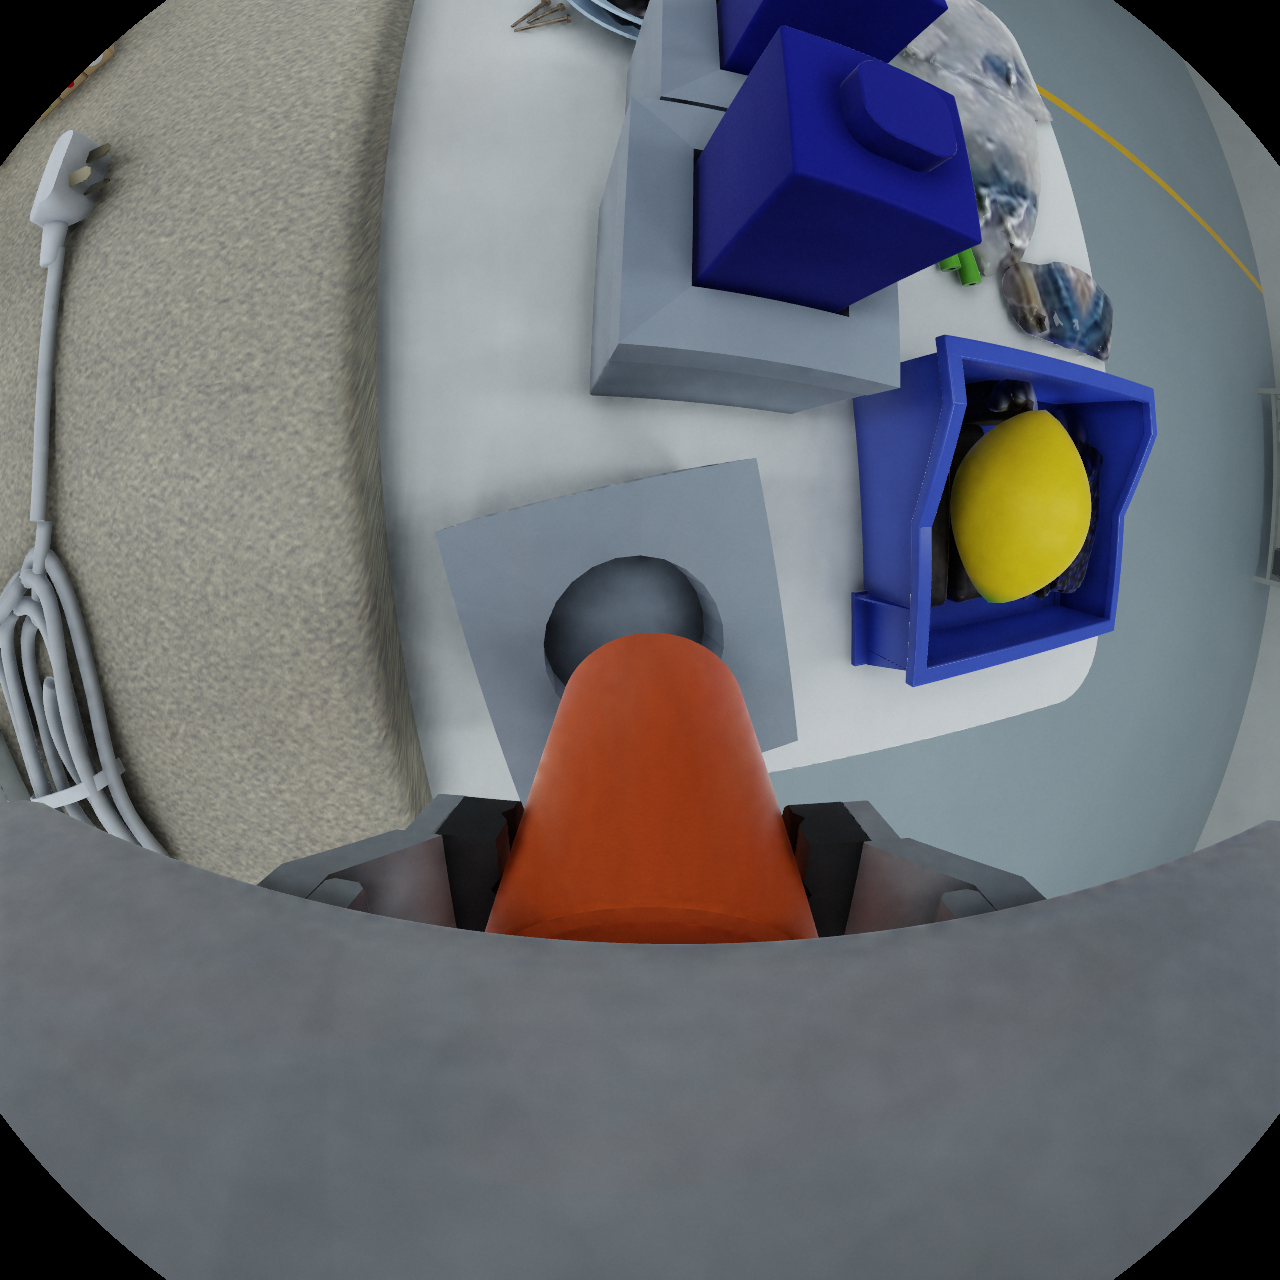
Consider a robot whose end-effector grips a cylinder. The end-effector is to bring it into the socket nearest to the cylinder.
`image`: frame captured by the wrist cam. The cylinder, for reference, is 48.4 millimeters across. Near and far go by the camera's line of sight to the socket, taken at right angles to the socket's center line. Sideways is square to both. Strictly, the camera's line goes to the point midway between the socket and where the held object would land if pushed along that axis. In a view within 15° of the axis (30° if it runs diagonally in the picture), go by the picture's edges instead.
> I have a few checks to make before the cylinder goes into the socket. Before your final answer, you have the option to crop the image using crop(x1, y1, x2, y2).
crop(350, 390, 940, 980)
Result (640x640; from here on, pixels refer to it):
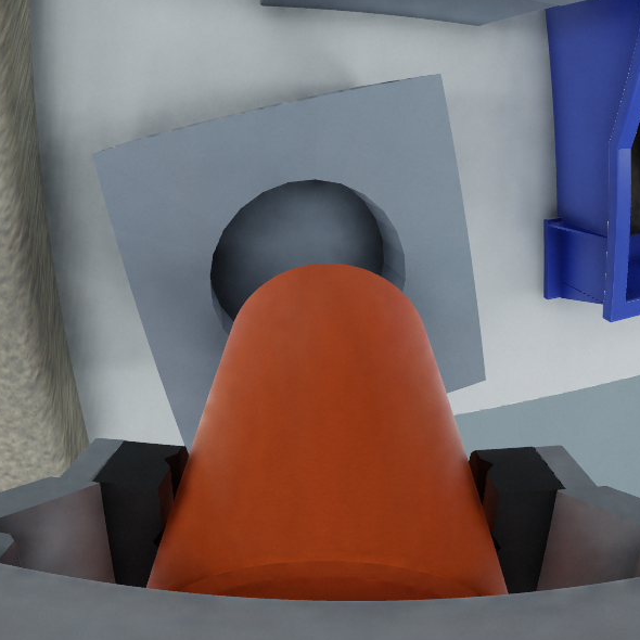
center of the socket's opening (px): (310, 279)
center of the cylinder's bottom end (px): (328, 356)
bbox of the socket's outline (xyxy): [210, 179, 405, 371]
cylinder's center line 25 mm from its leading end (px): (327, 414)
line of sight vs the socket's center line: 18.8°
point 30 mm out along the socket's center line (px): (335, 317)
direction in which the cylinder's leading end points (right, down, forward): [0.02, -0.34, 0.94]
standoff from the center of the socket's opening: 18.2 mm
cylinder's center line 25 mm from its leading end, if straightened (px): (353, 403)
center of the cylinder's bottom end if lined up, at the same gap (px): (324, 300)
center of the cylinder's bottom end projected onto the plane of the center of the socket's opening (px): (314, 330)
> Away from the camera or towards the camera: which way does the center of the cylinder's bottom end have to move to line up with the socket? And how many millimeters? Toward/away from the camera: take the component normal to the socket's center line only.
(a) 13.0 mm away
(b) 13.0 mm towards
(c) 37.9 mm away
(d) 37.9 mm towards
b
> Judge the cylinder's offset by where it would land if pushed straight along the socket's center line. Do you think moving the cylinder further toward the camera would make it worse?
No
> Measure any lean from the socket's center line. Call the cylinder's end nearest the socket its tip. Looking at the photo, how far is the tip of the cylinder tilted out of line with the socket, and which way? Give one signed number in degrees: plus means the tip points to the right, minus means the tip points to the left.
13.0°
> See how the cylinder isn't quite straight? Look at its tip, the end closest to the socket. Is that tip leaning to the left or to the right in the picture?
Right
